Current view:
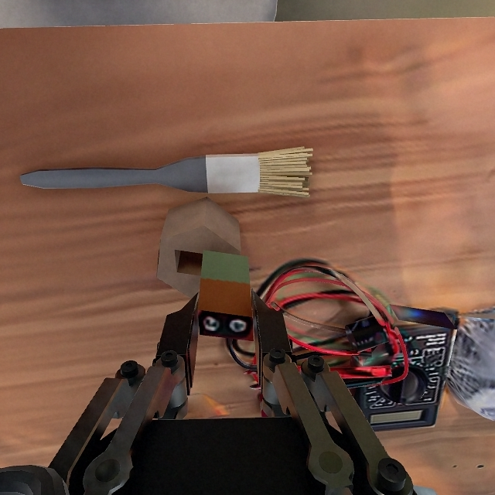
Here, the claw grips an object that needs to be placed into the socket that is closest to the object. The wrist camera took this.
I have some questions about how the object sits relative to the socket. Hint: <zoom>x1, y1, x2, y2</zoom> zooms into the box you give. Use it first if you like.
<zoom>120, 180, 290, 350</zoom>
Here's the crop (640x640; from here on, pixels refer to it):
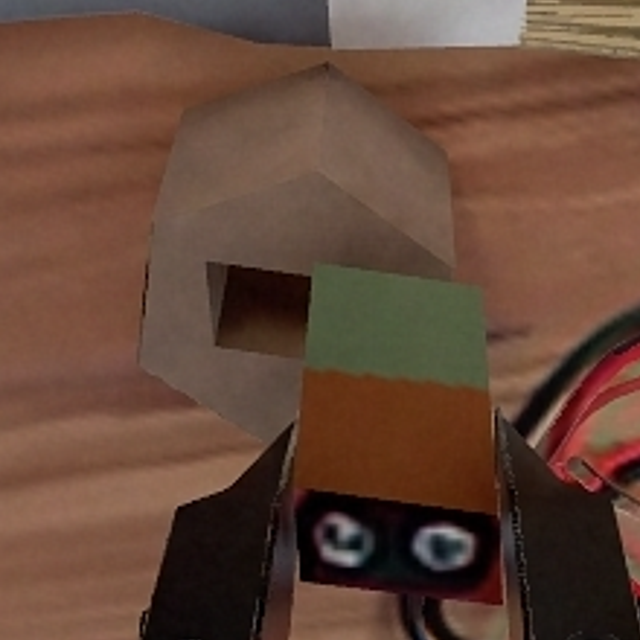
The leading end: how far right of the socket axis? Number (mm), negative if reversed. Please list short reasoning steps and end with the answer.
Leading end at [402, 317], socket at [293, 317]
Gap along the axis ≈ 12.8 mm
Pushed straight in, it lands at [401, 273]
Its miss has a component of 106.3 px right
Scale that way ≈ 6.23 px/mm
Offset = 106.3 / 6.23 = 17.1 mm
Answer: 17.1
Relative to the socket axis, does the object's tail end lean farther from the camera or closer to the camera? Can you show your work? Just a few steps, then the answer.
If it were straight, the object would be seen about 34° from end-on
It's seen about 37° from end-on
Its tail end leans 37 - 34 = 3° farther from the camera, so its leading end points closer to the camera
Answer: Farther
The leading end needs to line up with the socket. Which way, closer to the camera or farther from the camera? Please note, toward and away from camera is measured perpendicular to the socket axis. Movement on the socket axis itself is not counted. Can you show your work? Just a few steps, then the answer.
Leading end at [402, 317], socket at [293, 317]
Gap along the axis ≈ 12.8 mm
Pushed straight in, it lands at [401, 273]
Its miss has a component of 48.6 px closer to the camera
Scale that way ≈ 5.21 px/mm
Offset = 48.6 / 5.21 = 9.3 mm
Answer: Farther
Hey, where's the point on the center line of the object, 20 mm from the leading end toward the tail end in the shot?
[402, 403]
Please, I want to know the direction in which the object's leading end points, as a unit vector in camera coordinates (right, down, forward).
[-0.04, -0.57, 0.82]
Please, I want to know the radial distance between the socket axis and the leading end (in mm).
19.5
